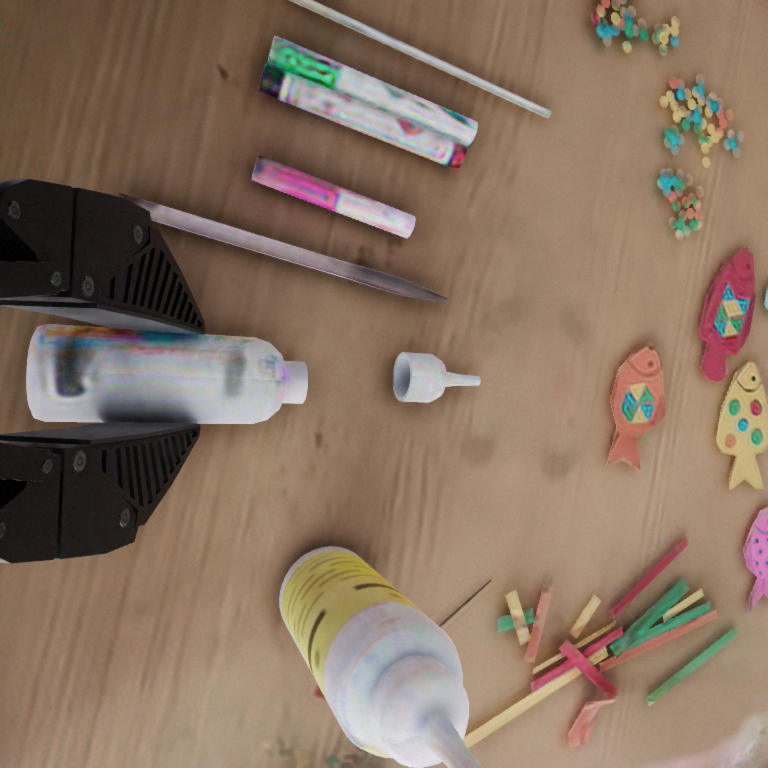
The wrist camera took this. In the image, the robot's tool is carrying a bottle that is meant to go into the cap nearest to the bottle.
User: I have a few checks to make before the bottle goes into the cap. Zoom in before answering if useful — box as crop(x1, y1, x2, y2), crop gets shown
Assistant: crop(90, 160, 460, 530)
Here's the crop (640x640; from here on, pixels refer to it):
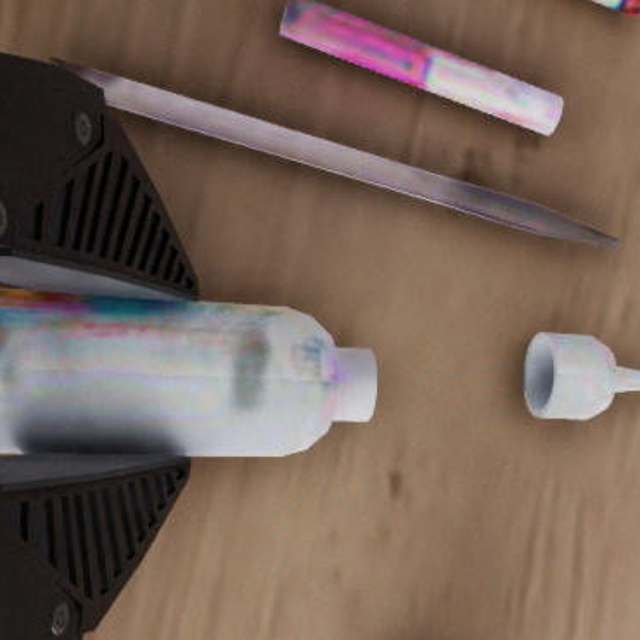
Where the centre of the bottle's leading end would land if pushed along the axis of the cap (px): [545, 394]
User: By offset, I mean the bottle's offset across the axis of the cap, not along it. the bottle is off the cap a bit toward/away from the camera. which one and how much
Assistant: toward, 4.1 mm
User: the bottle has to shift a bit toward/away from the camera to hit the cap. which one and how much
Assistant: away, 4.1 mm
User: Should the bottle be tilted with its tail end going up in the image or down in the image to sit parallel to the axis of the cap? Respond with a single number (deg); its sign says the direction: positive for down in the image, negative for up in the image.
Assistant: -1
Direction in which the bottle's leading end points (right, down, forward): [0.92, 0.04, 0.38]
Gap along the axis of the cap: 41.4 mm
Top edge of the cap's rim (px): [541, 338]
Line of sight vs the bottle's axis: 75°
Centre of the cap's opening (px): [539, 374]
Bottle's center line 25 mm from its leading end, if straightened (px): [247, 379]
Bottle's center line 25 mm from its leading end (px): [248, 380]
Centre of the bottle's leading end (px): [367, 385]
